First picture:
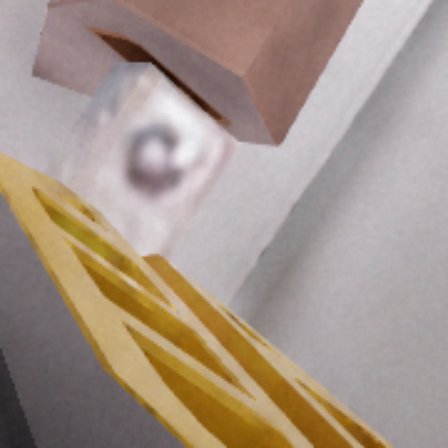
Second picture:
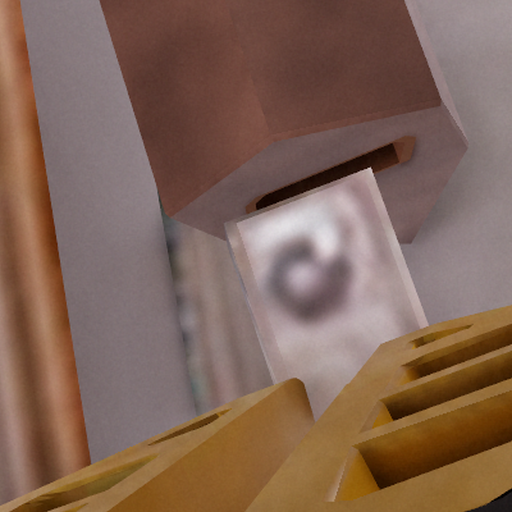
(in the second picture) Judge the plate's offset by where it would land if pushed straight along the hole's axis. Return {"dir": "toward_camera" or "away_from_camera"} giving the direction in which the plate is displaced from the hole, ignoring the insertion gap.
{"dir": "toward_camera"}
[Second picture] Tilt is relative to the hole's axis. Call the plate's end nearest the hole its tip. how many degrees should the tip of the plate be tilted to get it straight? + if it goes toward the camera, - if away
-2.2°
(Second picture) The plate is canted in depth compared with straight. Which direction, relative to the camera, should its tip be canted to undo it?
Away from the camera
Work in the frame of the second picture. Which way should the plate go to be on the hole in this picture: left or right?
right
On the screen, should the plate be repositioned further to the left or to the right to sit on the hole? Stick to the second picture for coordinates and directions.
It should be repositioned further to the right.
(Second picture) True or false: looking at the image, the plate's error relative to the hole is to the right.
False
